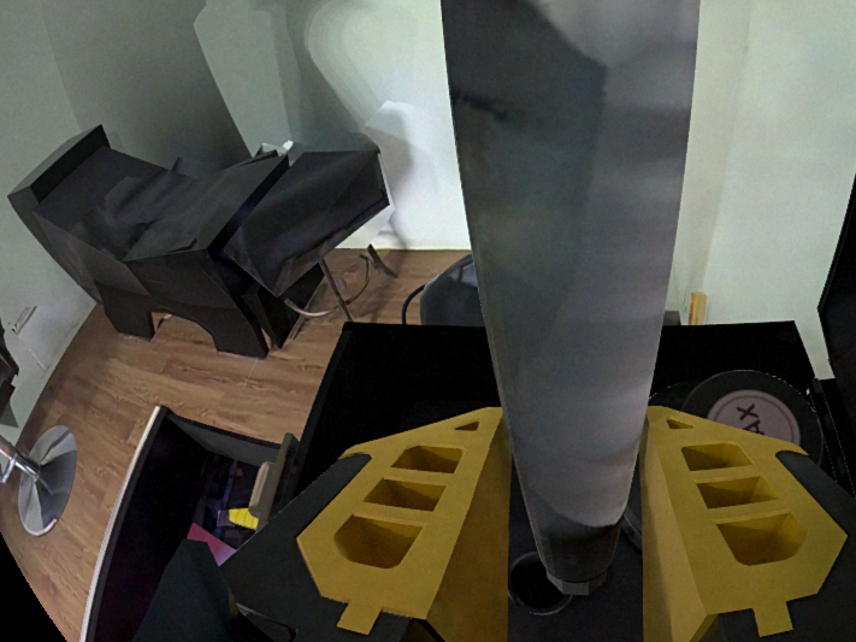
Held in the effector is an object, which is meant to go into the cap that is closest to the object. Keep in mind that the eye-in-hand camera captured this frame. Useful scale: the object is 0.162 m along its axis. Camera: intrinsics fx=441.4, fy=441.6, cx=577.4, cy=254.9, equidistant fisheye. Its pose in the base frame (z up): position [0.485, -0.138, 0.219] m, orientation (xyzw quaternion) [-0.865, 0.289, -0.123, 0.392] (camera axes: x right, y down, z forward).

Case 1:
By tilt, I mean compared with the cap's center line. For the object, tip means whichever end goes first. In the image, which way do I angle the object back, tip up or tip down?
Tip up
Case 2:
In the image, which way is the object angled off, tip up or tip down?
Tip down
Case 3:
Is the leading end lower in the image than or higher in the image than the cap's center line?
Higher
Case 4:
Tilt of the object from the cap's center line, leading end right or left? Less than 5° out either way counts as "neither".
neither
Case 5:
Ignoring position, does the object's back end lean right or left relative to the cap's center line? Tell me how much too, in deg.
0°
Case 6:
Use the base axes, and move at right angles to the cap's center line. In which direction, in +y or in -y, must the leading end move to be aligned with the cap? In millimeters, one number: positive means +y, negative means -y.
6.5
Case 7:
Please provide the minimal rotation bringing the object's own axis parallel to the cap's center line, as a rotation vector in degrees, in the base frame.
[11, -9, 0]
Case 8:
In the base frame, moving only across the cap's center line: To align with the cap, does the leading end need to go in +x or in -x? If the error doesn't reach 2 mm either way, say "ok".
-x
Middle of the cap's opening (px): (538, 581)
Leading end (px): (577, 569)
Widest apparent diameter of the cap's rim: 59 px
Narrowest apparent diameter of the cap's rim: 53 px
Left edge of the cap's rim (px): (509, 580)
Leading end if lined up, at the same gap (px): (533, 575)
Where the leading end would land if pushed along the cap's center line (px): (578, 575)
